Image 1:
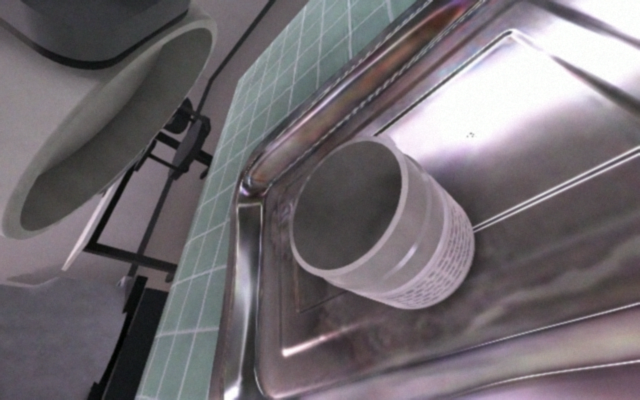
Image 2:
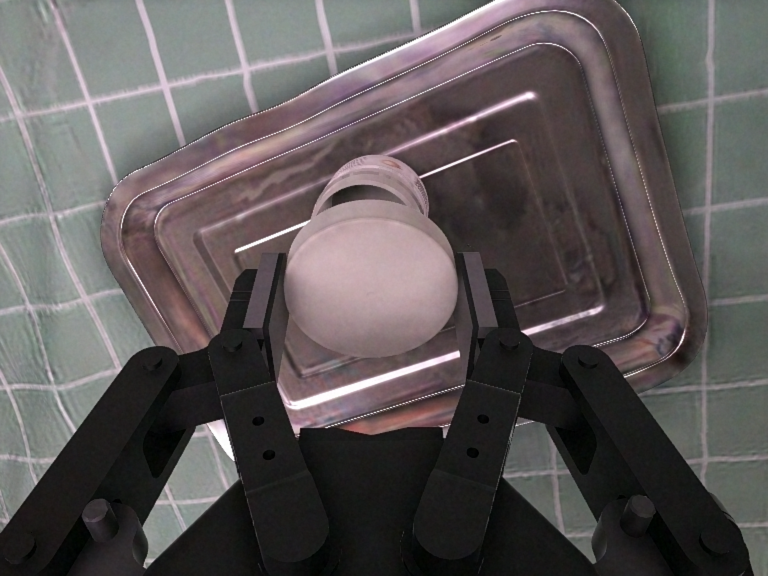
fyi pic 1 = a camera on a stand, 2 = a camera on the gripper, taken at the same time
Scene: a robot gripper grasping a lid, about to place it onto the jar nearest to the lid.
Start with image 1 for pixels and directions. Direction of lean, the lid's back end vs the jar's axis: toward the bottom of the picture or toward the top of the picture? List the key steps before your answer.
Leading end at [134, 128]
10 mm back along its center line: [83, 91]
If it were straight, that would be at [74, 97]
The difference has a component of 7.9 px toward the top of the picture
At about 5.4 px/mm, that's 7.9 / 5.4 = 1.5 mm
Its back end leans asin(1.5 / 10) = 9° that way, so its leading end points toward the bottom of the picture
Final answer: Up
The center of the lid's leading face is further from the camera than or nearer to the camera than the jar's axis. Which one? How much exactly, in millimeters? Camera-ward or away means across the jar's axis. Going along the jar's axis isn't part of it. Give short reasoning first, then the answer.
Image 1: leading end at [134, 128], jar at [338, 200]
Image 2: leading end at [371, 273], jar at [365, 236]
Let g be the gap along the axis, d the offset away from image 1's camera, and s the offset downward in image 1
s ≈ 9.5 mm
In image 1 it looks 43.0 mm out along the axis: 0.77 g + 0.64 d - 0.05 s = 43.0
In image 2 it looks 6.0 mm across the axis (right is positive): 0.99 d + 0.14 s = 6.0
Solving: g = 52.5 mm, d = 4.7 mm
Final answer: Further, 4.7 mm
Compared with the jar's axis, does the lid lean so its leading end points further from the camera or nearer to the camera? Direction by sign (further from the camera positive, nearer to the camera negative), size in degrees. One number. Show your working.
If it were straight, the lid would be seen about 89° from end-on
It's seen about 101° from end-on
Its back end leans 101 - 89 = 12° further from the camera, so its leading end points nearer to the camera
Final answer: -12
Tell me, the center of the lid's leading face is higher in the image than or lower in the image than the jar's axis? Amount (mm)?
Lower, 9.5 mm
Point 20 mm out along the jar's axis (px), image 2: [358, 253]
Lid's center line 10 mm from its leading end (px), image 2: [371, 292]
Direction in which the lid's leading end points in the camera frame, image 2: [-0.01, -0.60, 0.80]
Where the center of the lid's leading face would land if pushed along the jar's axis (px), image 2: [386, 222]
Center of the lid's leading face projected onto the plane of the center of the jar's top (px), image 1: [315, 222]
